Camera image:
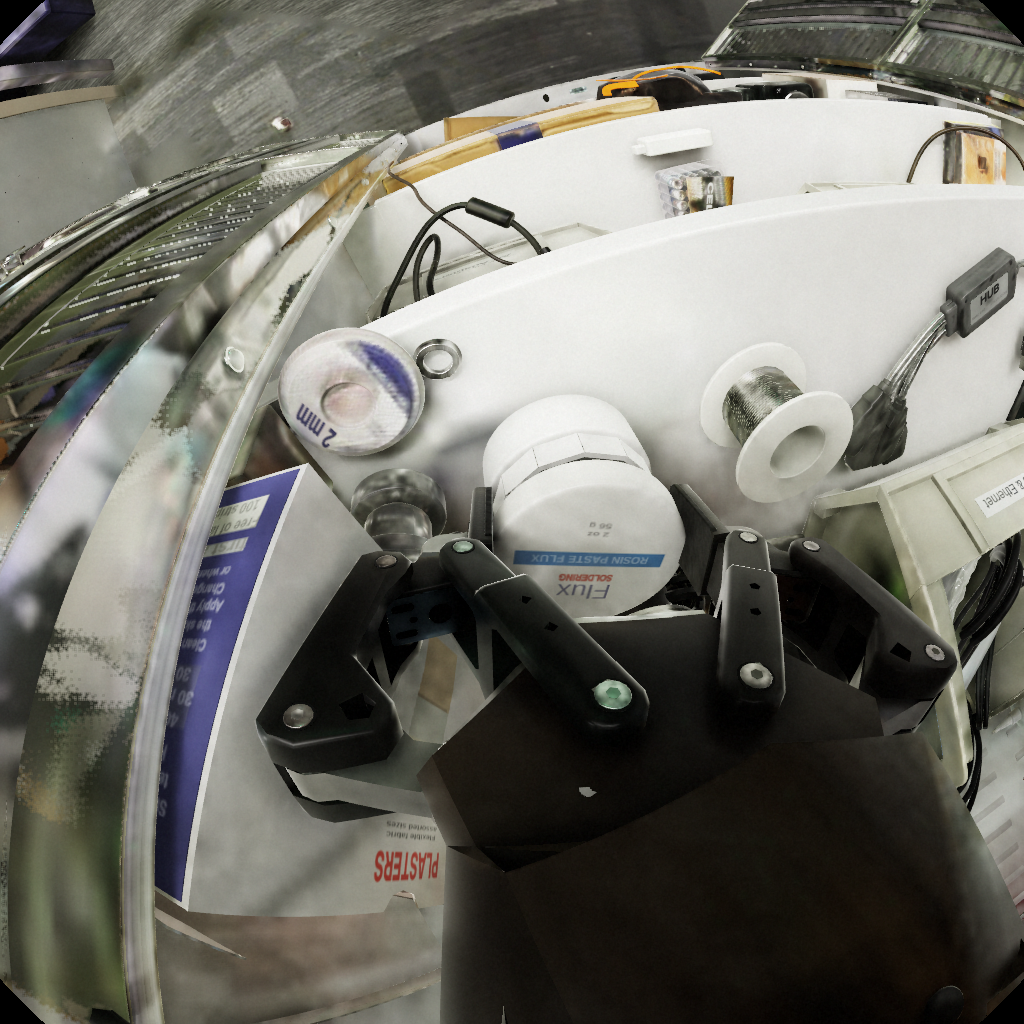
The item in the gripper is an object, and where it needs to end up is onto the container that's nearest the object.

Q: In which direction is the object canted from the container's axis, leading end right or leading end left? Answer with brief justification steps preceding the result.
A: Leading end at (584, 536)
10 mm back along its center line: (589, 557)
If it were straight, that would be at (592, 559)
The difference has a component of 2.2 px left
At about 3.11 px/mm, that's 2.2 / 3.11 = 0.7 mm
Its back end leans asin(0.7 / 10) = 4° that way, so its leading end points right
=> Right

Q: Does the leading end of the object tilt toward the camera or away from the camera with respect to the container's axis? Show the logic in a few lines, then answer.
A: If it were straight, the object would be seen about 54° from end-on
It's seen about 45° from end-on
Its back end leans 54 - 45 = 9° toward the camera, so its leading end points away from the camera
=> Away
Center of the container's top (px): (578, 515)
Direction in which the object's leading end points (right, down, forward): [-0.04, -0.65, 0.76]
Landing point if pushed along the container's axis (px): (577, 515)
